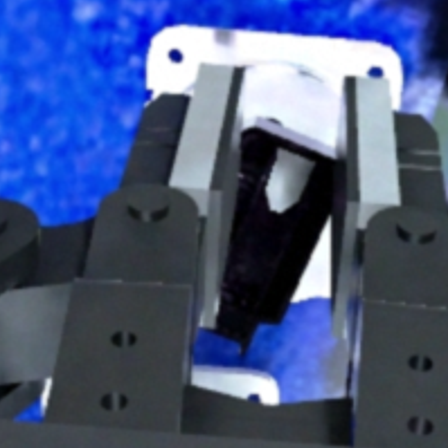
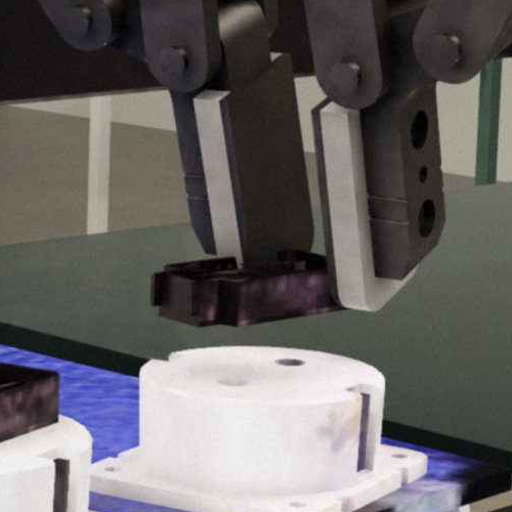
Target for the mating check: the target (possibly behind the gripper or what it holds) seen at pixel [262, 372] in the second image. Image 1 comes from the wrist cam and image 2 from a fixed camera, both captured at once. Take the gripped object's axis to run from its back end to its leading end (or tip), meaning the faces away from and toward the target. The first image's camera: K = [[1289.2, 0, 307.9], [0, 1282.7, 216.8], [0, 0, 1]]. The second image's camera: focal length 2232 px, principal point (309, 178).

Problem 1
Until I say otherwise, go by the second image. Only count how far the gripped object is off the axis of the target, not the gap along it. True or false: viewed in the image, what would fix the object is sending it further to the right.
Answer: True
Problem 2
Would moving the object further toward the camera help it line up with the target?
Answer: No
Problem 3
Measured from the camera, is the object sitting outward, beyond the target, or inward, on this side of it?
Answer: Inward
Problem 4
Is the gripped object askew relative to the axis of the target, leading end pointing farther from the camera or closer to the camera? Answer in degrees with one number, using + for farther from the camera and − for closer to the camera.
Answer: 0.7
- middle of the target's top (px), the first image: (264, 189)
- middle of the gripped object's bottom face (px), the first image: (257, 227)
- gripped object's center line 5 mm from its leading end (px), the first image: (256, 236)
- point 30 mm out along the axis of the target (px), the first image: (256, 243)
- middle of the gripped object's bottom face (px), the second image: (253, 309)
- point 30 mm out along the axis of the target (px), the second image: (269, 196)
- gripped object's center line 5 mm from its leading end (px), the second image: (254, 279)
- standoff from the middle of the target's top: 11 mm
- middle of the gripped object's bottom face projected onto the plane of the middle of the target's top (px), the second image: (251, 375)
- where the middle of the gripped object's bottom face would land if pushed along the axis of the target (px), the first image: (260, 207)
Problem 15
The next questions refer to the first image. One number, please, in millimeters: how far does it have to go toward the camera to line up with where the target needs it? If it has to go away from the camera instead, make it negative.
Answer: +3 mm
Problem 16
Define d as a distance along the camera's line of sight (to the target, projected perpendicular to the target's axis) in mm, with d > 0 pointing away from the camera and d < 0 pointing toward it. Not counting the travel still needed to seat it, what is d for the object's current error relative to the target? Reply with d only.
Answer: 3
